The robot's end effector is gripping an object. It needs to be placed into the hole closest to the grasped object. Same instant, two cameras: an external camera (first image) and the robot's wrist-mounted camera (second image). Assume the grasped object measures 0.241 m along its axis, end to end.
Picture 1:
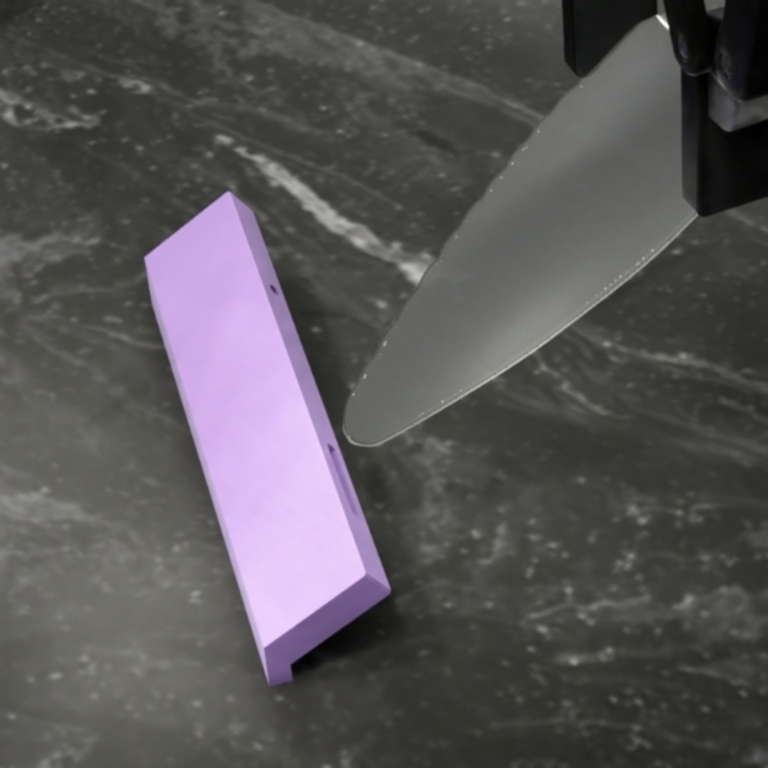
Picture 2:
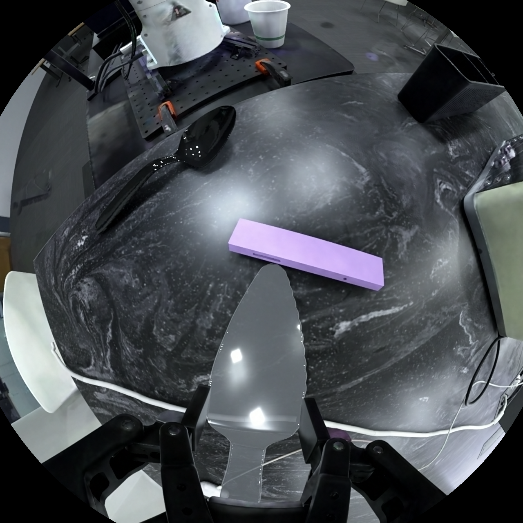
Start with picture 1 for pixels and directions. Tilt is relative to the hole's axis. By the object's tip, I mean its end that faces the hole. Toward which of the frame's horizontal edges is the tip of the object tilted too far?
Toward the bottom edge
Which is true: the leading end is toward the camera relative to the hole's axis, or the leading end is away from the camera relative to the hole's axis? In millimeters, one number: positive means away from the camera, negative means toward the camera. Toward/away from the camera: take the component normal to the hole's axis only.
+2.6
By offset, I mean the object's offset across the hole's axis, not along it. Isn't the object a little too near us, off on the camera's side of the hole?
No
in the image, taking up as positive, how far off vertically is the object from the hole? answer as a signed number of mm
+8.0 mm
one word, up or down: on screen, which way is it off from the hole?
up
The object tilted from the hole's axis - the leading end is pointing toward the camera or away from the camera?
Toward
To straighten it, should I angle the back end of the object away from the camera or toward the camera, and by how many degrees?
Toward the camera, 5.0 degrees
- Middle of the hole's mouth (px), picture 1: (342, 479)
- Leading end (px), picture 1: (345, 435)
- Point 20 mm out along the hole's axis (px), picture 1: (408, 431)
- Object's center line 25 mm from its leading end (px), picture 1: (422, 365)
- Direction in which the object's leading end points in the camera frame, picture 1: [-0.73, 0.66, 0.18]
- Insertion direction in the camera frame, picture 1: [-0.77, 0.57, 0.27]
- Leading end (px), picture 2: (274, 263)
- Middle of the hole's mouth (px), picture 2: (266, 257)
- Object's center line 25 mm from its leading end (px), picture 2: (270, 292)
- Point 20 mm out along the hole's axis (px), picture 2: (259, 278)
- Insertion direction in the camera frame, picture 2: [0.27, -0.80, 0.53]
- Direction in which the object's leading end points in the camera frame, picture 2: [0.13, -0.83, 0.55]
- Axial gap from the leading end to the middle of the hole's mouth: 6.0 mm
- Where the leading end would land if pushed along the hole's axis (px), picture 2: (276, 257)
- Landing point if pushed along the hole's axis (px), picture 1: (325, 450)
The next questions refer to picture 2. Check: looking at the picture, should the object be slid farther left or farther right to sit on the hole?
Farther left
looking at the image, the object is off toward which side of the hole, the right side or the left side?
the right side
